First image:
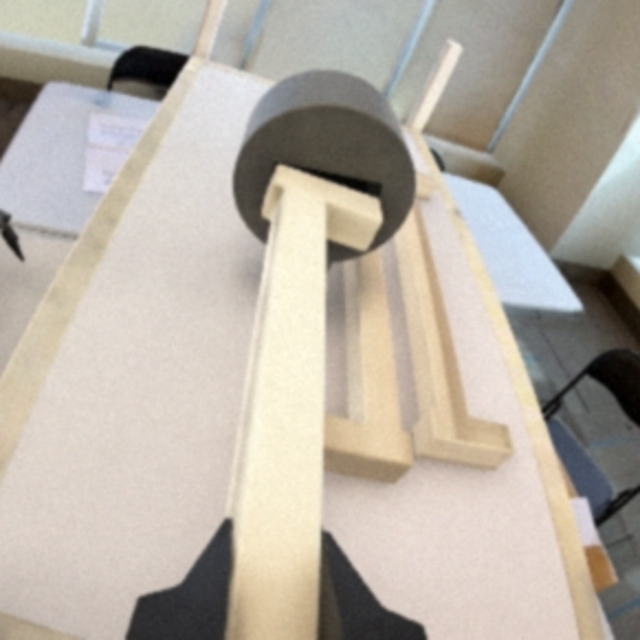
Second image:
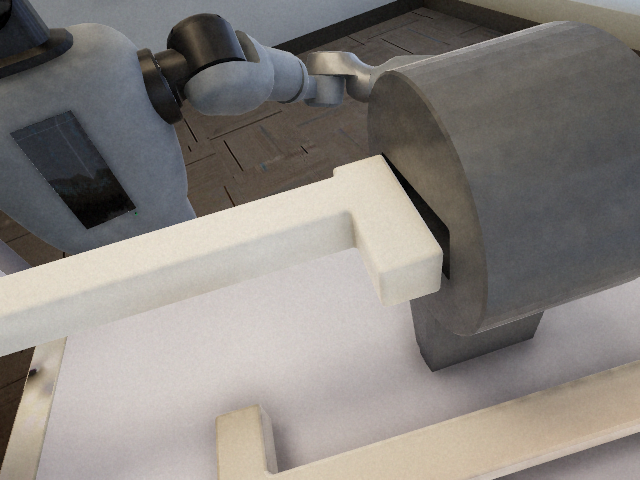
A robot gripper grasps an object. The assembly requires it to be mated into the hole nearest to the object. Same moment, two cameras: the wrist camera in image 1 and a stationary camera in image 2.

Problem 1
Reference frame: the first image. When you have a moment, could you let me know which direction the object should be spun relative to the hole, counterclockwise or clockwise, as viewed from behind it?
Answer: Counterclockwise

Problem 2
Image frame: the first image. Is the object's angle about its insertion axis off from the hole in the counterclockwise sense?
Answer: No.

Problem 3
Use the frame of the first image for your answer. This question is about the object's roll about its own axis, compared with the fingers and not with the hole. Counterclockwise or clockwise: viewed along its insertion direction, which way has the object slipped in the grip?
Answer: It has slipped clockwise in the grip.

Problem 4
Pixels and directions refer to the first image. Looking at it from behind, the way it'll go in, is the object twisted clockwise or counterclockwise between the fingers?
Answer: clockwise

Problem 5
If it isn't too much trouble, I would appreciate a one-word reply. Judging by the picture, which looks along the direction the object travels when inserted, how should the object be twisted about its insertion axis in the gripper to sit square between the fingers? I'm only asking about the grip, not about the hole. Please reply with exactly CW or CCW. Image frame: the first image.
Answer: CCW

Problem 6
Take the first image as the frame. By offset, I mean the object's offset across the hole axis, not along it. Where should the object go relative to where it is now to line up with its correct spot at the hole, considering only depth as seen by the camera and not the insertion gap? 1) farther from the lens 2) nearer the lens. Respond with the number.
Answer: 2

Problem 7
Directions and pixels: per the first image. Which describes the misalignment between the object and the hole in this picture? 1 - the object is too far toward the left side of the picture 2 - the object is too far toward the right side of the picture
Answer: 1

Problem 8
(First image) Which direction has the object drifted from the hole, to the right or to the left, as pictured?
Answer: It has drifted to the left.
